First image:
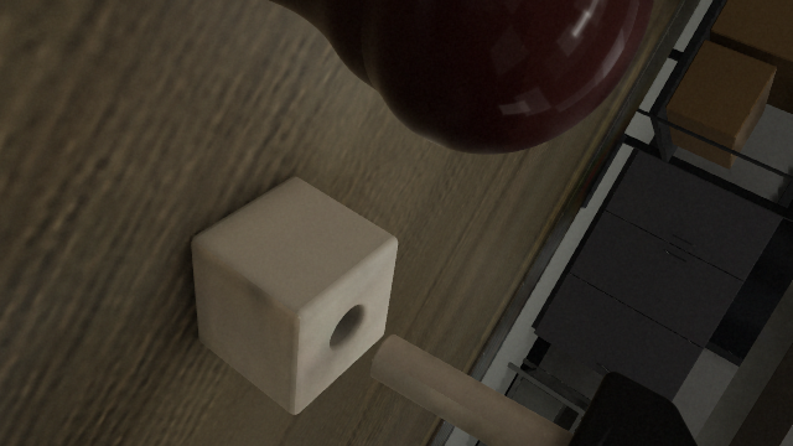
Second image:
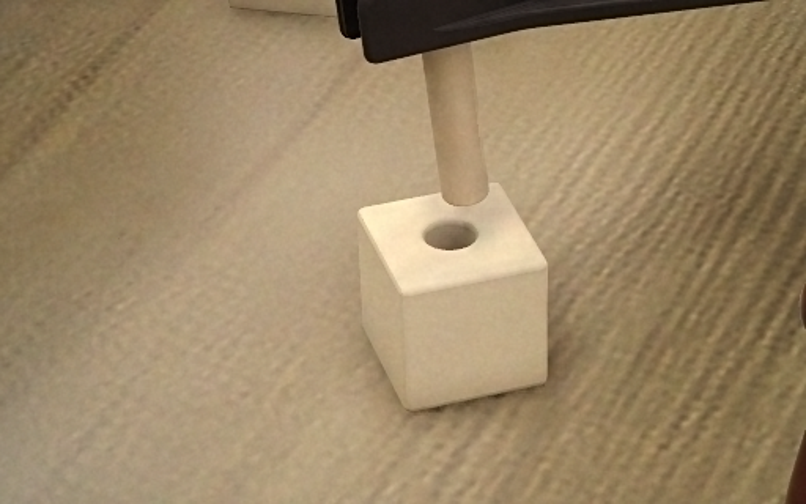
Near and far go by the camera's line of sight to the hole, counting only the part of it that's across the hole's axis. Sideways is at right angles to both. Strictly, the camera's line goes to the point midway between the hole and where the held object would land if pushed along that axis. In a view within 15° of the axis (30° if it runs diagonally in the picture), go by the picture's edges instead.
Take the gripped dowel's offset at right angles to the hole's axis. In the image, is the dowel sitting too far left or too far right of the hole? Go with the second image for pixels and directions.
Right
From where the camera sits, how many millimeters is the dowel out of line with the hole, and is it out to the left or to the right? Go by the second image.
3.0 mm, to the right
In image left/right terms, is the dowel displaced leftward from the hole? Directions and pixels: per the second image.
No
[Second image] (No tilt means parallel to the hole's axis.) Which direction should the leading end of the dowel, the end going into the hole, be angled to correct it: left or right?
left
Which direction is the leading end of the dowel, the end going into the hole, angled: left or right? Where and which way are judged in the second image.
right
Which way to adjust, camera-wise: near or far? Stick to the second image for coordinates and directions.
Far.
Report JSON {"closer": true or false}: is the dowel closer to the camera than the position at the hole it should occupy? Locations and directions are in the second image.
{"closer": true}
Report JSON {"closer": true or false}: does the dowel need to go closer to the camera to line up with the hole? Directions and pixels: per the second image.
{"closer": false}
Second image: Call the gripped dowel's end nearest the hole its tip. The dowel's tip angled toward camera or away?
away
